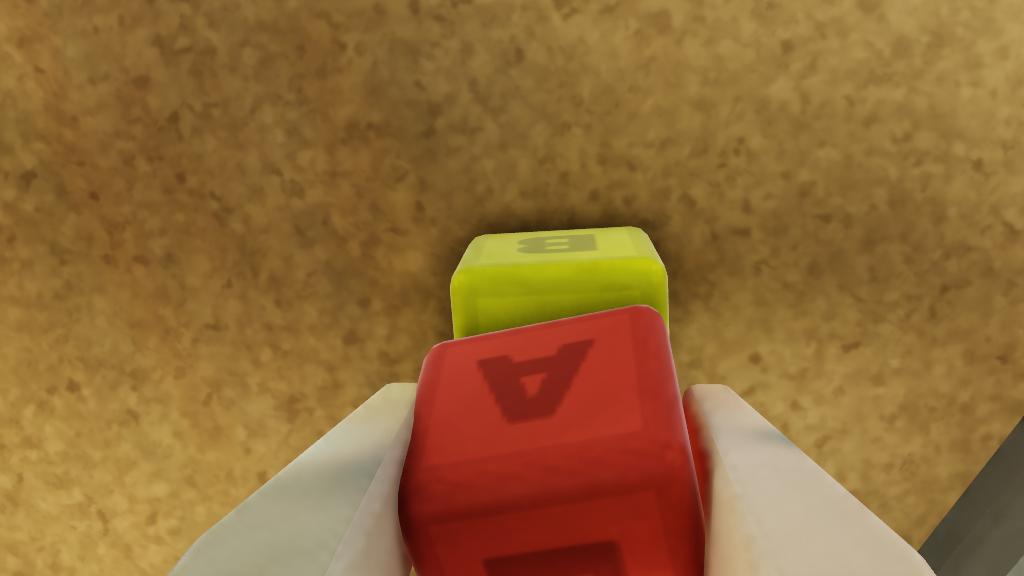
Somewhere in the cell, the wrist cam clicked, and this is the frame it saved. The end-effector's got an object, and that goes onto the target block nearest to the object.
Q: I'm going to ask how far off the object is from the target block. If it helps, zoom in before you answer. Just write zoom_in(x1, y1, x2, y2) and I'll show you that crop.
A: zoom_in(280, 86, 770, 576)
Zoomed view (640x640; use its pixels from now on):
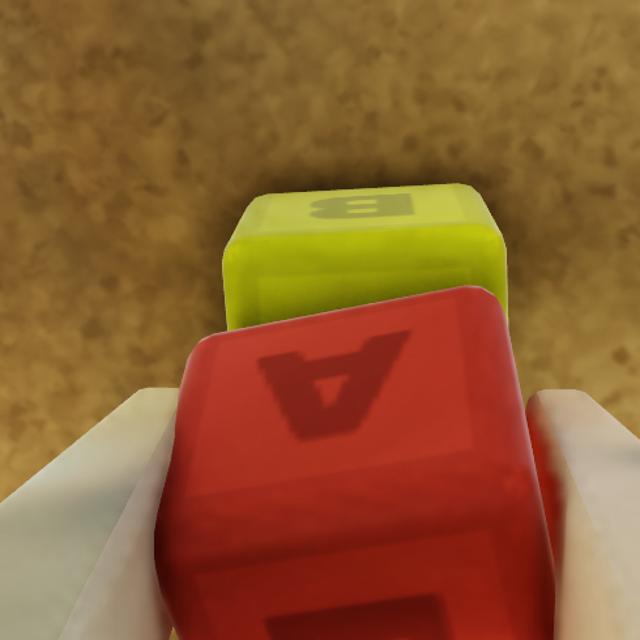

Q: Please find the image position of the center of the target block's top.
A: [369, 373]

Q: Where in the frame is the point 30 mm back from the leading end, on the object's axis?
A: [370, 623]

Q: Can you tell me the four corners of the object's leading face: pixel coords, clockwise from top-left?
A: [191, 331], [490, 274], [539, 513], [270, 555]

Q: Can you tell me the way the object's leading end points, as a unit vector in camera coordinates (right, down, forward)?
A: [0.06, -0.47, 0.88]

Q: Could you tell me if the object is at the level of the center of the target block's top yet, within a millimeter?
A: no

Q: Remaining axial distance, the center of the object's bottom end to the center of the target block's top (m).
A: 0.009 m

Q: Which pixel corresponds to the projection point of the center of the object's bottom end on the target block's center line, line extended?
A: [369, 399]

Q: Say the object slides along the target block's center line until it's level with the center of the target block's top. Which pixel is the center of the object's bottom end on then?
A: [371, 398]

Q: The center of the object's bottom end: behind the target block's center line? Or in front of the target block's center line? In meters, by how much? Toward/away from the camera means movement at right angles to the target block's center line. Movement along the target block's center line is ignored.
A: behind, 0.003 m

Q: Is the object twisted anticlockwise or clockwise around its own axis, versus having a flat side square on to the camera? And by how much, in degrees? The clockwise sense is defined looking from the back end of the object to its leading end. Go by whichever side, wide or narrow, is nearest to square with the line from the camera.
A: anticlockwise, 13°

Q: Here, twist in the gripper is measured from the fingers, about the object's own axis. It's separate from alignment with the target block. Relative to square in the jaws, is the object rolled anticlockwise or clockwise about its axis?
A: anticlockwise

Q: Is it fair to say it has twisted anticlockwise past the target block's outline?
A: Yes

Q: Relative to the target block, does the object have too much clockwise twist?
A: No.

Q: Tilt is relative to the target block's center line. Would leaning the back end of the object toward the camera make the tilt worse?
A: No

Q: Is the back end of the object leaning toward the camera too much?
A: No
